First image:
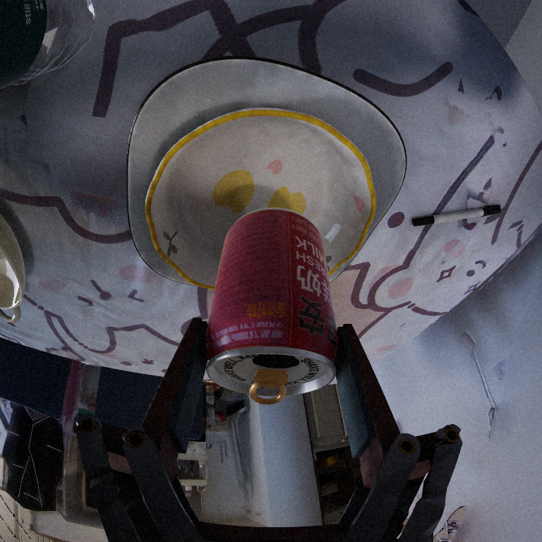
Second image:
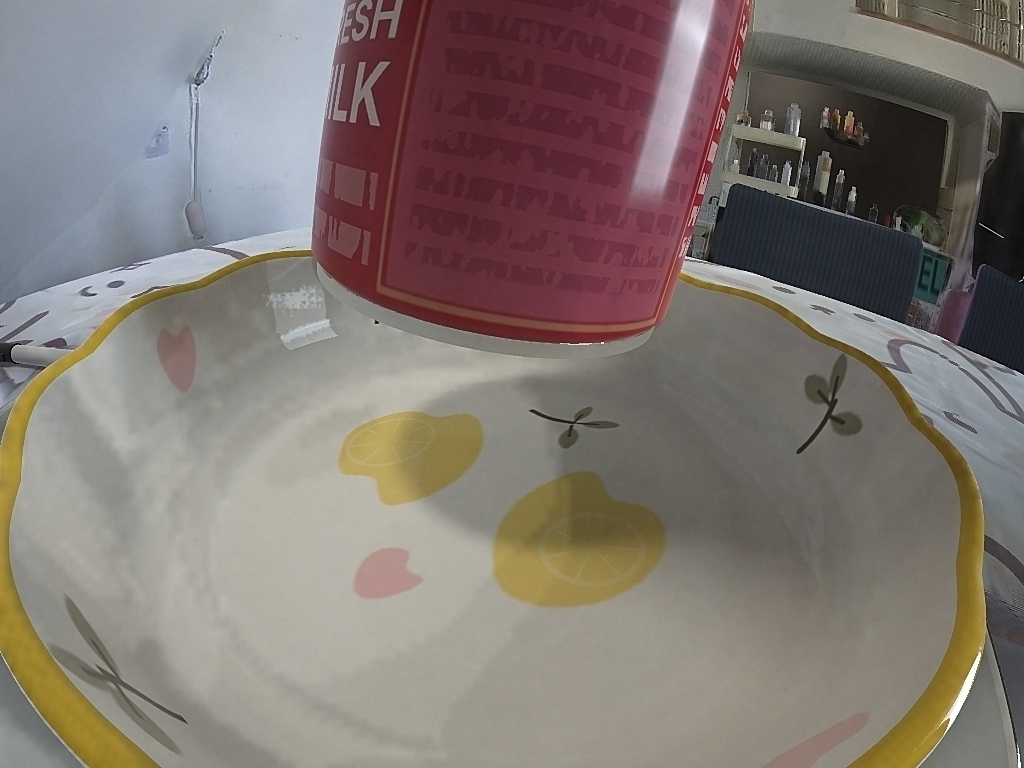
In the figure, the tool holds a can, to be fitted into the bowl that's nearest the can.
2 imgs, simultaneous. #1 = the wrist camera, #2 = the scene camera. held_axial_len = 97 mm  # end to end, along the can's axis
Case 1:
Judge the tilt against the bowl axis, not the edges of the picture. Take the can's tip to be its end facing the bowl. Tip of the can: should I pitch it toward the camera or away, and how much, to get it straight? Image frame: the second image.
Toward, 3°
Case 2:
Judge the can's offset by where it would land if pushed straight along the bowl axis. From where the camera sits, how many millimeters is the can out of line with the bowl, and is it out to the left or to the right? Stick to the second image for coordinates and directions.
2.8 mm, to the left
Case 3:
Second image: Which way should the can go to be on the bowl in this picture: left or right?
right
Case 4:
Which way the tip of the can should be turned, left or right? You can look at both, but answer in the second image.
It should be turned to the right.
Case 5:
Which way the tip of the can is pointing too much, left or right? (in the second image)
It points too much to the left.
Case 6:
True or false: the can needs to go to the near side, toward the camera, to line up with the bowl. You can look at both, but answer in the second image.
True
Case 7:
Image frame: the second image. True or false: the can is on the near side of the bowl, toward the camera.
False
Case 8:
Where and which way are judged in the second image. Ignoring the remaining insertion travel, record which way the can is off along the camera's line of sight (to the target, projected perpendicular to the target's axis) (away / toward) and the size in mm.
Away, 14.6 mm
